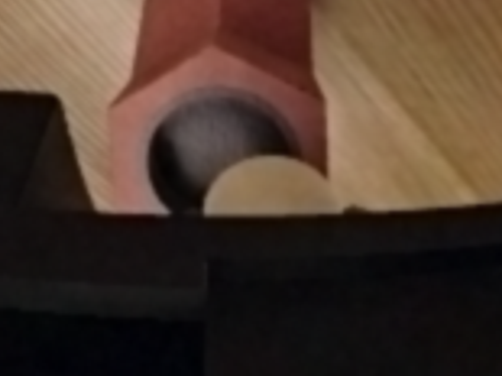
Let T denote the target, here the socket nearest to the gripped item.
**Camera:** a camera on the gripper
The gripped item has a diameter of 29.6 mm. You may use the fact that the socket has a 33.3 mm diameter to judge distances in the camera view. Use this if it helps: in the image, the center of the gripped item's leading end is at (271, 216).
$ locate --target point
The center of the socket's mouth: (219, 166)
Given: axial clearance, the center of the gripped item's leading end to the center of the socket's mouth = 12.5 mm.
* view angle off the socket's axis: 17°
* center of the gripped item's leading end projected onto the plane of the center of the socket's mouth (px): (270, 197)
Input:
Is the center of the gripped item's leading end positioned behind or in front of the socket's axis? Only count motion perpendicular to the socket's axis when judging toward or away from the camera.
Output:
behind
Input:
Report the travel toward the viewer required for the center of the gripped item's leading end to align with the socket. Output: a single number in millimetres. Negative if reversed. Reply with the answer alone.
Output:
+7.6
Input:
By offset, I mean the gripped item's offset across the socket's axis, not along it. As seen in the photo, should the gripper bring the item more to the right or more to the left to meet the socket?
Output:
It should bring it more to the left.
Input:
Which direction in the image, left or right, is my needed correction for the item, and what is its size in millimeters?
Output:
Left, 11.6 mm
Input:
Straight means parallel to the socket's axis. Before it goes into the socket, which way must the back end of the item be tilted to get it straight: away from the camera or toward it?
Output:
The back end must be tilted 8° toward the camera.
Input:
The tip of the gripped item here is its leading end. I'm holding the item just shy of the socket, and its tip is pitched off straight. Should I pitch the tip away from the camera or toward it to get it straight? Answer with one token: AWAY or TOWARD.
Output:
AWAY
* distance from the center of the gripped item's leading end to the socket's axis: 13.8 mm
